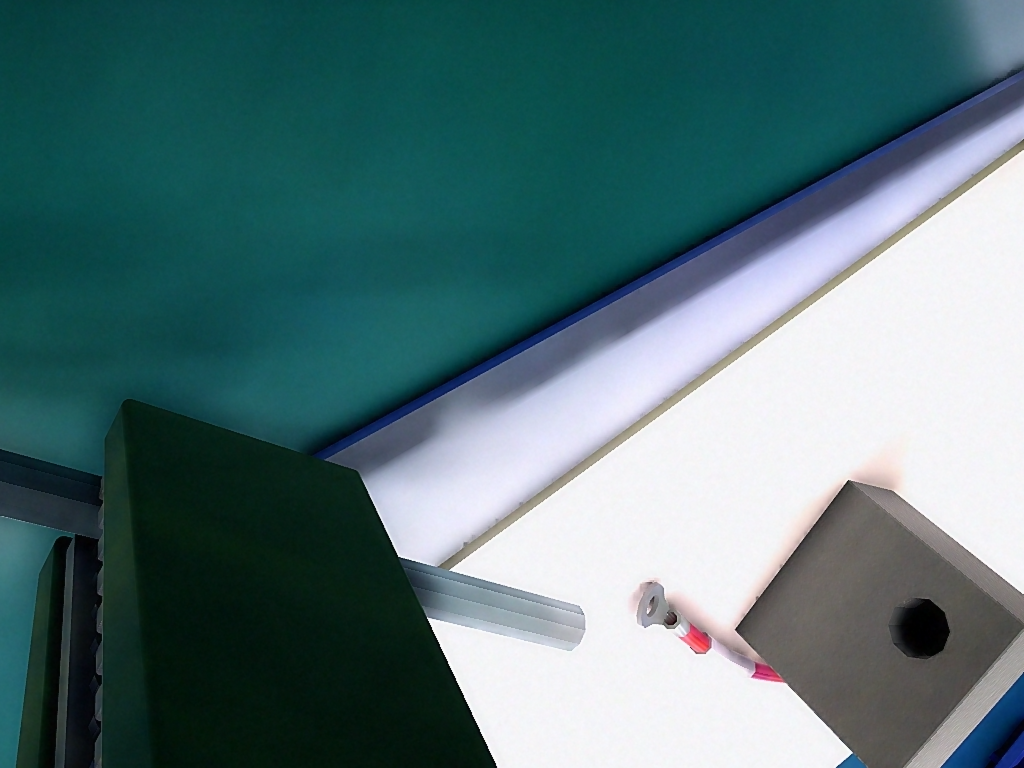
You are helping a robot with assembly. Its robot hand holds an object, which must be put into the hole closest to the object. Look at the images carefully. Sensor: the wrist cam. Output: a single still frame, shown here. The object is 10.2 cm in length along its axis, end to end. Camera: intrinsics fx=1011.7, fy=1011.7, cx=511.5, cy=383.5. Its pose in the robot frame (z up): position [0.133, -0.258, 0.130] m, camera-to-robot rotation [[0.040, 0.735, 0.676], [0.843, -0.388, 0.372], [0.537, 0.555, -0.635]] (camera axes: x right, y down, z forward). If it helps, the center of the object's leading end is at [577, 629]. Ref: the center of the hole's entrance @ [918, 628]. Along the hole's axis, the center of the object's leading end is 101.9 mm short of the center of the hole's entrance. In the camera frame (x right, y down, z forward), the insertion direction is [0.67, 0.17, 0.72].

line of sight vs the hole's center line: 21 deg
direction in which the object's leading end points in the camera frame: [0.80, 0.32, 0.51]
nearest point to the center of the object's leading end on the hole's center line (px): [580, 629]
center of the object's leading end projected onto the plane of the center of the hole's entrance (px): [916, 628]
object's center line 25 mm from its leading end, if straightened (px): [417, 630]
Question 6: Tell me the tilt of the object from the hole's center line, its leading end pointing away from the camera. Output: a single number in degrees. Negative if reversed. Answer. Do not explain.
-12
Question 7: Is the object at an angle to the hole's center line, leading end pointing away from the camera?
no
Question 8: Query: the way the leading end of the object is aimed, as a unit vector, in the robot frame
[0.61, 0.74, 0.28]
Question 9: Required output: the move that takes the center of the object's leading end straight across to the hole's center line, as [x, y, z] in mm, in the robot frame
[-0.3, 0.2, 0.3]
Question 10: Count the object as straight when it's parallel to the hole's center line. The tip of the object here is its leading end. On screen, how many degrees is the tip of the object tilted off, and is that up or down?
11°, down
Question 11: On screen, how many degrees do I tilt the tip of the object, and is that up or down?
11°, up
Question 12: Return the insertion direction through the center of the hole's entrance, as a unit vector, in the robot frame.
[0.64, 0.77, 0.00]
